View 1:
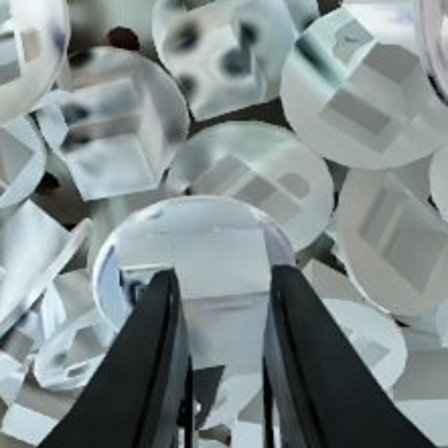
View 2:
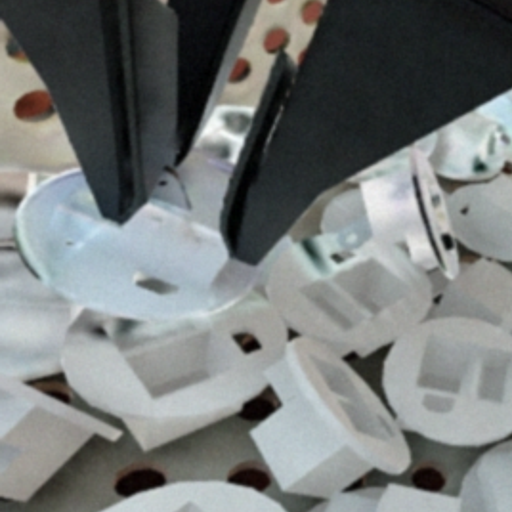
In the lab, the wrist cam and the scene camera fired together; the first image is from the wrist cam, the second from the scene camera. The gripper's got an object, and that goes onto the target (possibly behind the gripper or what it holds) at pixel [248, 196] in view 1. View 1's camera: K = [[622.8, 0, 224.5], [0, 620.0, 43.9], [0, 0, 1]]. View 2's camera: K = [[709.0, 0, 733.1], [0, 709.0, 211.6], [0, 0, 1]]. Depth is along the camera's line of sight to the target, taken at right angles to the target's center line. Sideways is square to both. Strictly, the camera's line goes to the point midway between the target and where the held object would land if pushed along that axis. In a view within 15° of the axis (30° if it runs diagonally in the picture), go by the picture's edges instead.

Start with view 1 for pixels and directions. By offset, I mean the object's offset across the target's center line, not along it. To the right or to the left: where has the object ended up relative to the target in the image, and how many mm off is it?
To the left, 7 mm
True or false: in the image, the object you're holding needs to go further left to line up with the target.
False
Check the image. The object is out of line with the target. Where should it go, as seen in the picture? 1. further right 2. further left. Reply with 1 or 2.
1
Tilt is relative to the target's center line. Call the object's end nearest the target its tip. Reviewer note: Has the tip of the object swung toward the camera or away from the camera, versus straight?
The tip has swung 3.0° away from the camera.
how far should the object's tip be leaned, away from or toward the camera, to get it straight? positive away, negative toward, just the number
-3.0°
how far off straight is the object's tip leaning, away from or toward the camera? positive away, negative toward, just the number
+3.0°
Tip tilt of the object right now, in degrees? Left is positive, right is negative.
+11.7°
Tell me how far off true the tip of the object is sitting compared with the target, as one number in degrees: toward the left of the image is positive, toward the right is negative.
11.7°
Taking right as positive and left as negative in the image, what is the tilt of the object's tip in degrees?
-11.7°
